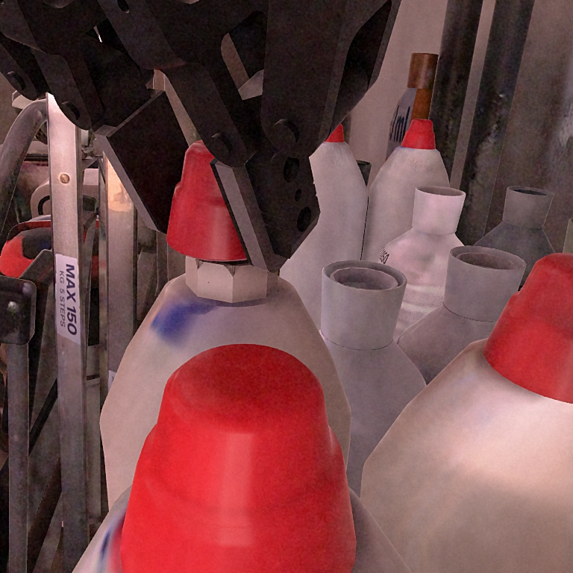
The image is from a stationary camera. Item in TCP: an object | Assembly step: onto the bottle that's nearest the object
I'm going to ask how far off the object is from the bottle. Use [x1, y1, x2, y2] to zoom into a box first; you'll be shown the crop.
[120, 150, 290, 320]
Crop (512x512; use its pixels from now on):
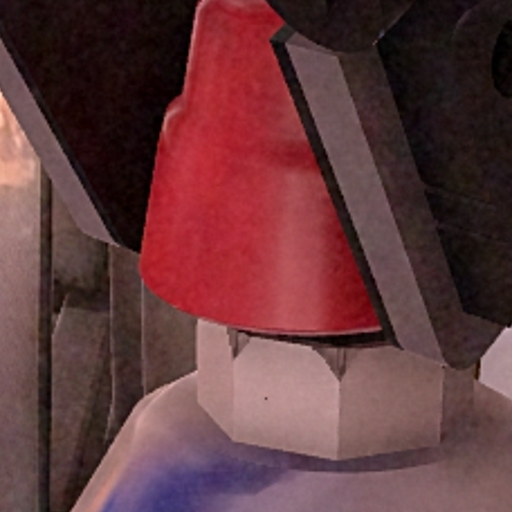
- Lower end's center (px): [318, 267]
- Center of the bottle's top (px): [339, 301]
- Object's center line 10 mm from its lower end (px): [316, 171]
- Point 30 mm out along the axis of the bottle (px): [347, 4]
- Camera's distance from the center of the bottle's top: 16.4 cm
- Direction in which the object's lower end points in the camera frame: [-0.03, 0.89, 0.45]
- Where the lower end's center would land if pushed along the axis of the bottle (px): [317, 310]
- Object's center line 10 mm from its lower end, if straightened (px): [320, 169]
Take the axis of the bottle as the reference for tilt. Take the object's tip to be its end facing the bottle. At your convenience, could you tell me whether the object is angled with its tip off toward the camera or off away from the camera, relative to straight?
Away
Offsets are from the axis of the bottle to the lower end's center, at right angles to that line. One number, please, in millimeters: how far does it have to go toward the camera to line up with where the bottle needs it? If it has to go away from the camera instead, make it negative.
-3.1 mm
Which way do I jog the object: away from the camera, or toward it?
away
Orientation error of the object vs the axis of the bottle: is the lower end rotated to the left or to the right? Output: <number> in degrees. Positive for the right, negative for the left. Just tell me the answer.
2.5
